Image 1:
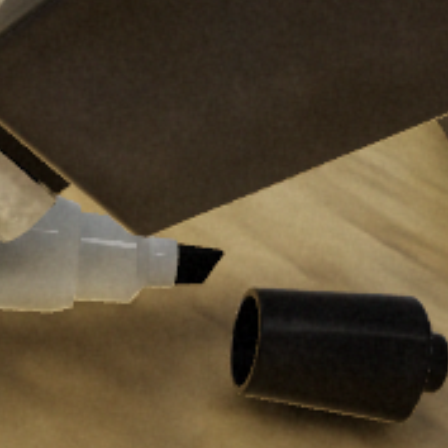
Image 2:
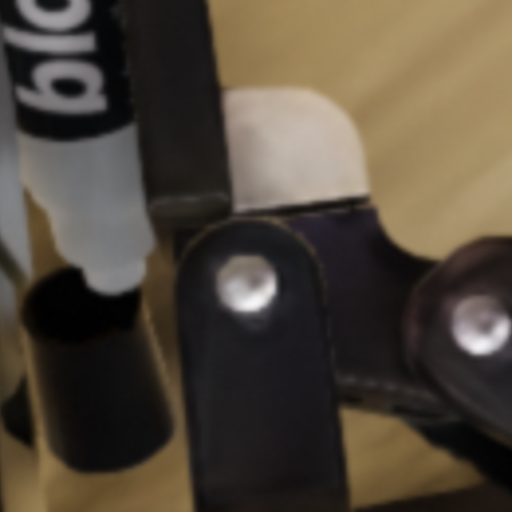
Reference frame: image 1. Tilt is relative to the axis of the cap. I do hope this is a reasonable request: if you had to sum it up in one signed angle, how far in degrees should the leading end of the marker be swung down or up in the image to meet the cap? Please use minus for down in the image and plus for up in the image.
-2.5°
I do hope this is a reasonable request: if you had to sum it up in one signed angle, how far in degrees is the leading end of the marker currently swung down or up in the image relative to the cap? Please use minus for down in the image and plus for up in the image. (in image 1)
+2.5°
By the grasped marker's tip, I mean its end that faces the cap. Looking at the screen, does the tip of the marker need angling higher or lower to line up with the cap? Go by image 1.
Lower
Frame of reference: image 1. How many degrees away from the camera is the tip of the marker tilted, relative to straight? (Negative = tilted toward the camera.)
-2.4°
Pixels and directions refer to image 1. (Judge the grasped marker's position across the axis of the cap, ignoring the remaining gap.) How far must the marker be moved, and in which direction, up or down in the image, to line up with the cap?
10.7 mm down
